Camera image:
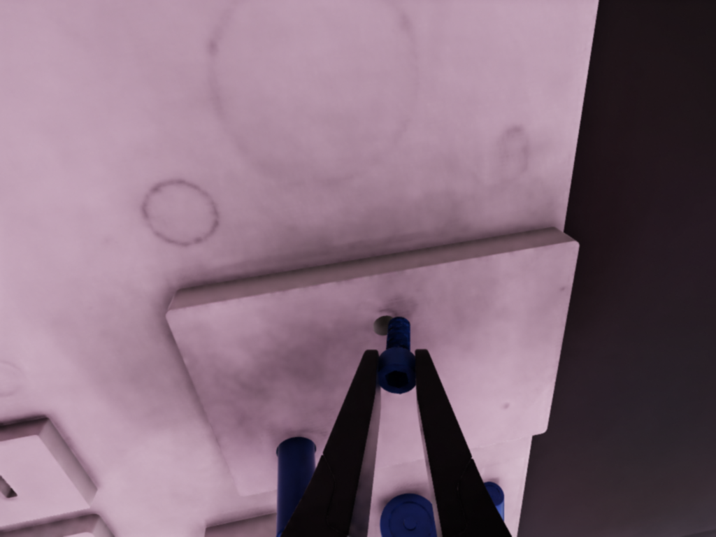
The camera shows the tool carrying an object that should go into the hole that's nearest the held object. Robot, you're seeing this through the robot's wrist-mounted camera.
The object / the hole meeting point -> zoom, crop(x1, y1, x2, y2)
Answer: crop(350, 290, 450, 390)
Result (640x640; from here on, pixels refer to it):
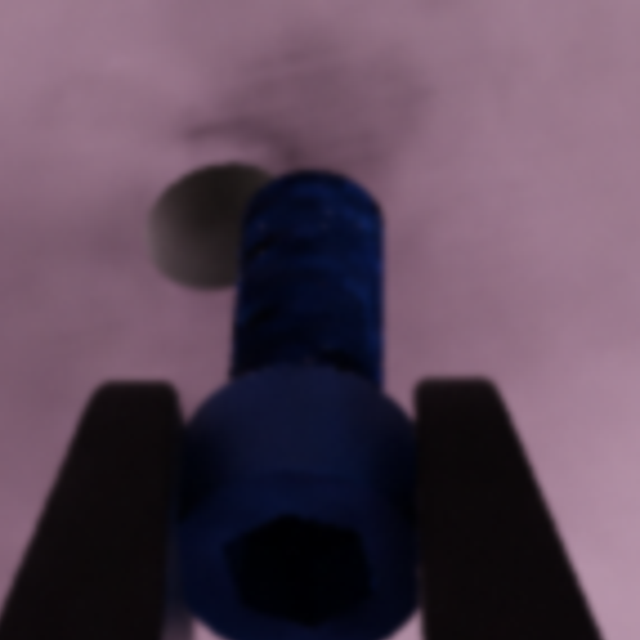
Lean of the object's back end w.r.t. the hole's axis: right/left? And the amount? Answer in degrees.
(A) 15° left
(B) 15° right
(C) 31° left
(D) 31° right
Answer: A
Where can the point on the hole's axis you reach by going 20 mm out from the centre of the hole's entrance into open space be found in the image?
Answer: (301, 453)
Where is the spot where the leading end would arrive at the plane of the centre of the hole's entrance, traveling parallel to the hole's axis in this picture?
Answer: (297, 186)
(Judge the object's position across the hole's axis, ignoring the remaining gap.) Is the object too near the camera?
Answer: Yes
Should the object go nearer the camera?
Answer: No
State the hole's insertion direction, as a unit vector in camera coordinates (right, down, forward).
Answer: [-0.15, -0.47, 0.87]
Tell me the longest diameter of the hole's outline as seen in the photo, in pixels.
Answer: 152
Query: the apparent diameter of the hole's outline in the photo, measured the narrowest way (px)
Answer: 119
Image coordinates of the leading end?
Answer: (312, 222)
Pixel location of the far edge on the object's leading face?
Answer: (331, 277)
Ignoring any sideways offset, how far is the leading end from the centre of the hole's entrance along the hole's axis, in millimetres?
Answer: 4 mm
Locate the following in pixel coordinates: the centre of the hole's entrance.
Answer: (221, 228)
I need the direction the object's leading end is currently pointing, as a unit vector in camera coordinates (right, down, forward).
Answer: [0.11, -0.48, 0.87]
